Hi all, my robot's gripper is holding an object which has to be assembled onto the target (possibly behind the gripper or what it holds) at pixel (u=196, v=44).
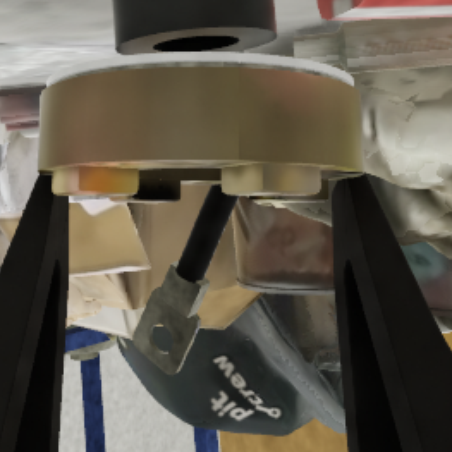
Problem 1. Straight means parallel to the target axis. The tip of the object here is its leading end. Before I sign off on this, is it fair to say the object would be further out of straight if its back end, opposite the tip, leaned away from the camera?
No

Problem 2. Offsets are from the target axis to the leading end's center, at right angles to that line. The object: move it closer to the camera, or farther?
Closer

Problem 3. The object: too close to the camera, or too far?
Too far

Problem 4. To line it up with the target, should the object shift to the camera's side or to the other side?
the camera's side

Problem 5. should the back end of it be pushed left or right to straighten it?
right

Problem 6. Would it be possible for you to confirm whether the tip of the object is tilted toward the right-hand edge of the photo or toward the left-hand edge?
It is tilted toward the right-hand edge.
